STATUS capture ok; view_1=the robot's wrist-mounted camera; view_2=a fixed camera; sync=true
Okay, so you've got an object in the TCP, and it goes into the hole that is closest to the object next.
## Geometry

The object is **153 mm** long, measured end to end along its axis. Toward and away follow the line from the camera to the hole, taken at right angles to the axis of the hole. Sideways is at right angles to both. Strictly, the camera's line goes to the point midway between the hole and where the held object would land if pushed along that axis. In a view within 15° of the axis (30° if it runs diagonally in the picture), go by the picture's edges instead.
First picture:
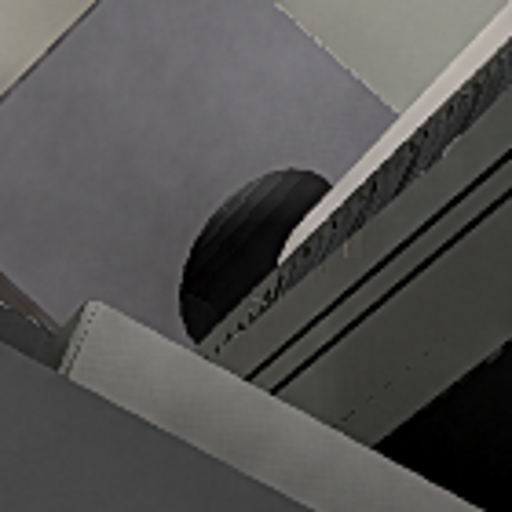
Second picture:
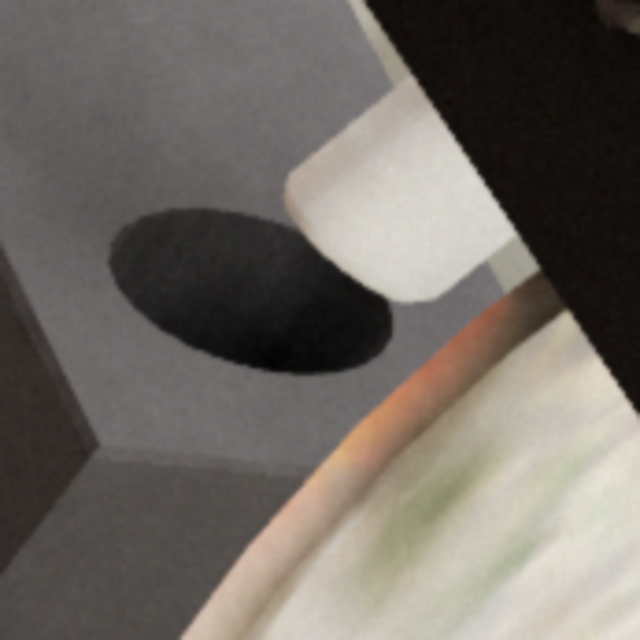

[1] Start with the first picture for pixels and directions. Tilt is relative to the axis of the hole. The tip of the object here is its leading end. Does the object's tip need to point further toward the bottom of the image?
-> No

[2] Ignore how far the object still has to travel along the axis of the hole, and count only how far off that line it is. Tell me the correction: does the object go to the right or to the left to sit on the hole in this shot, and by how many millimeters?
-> To the left, 2.5 millimeters

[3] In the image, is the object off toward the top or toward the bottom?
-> Bottom

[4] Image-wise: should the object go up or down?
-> Up

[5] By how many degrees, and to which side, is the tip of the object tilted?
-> 12° to the left

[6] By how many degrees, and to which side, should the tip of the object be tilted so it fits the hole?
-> 12° to the right

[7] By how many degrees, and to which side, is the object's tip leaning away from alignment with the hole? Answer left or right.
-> 12 degrees, left
